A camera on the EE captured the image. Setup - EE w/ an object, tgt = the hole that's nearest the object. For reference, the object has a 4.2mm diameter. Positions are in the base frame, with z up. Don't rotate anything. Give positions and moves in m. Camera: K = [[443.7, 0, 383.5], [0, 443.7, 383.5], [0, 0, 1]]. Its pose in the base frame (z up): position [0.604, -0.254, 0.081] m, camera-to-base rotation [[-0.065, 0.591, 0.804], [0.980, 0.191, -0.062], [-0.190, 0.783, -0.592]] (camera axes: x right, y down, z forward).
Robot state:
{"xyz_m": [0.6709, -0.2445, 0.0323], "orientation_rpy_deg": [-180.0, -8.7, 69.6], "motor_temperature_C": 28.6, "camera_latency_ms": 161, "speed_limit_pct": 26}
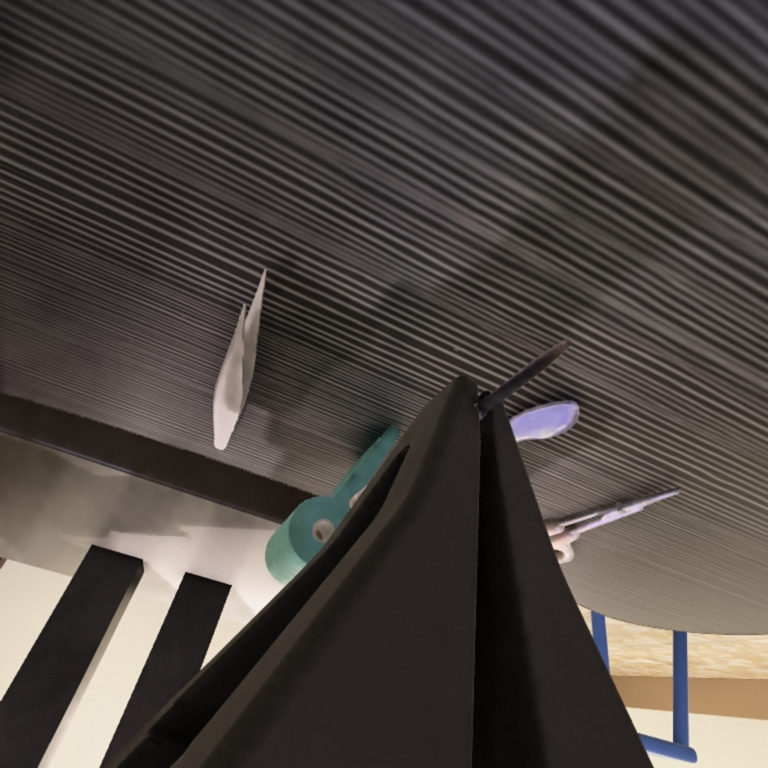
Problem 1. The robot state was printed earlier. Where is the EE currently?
[0.6709, -0.2445, 0.0323]
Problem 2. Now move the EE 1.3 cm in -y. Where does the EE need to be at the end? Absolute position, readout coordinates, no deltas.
[0.6709, -0.2575, 0.0323]
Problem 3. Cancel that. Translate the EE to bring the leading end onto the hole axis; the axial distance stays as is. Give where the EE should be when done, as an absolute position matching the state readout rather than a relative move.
[0.6704, -0.2459, 0.0341]
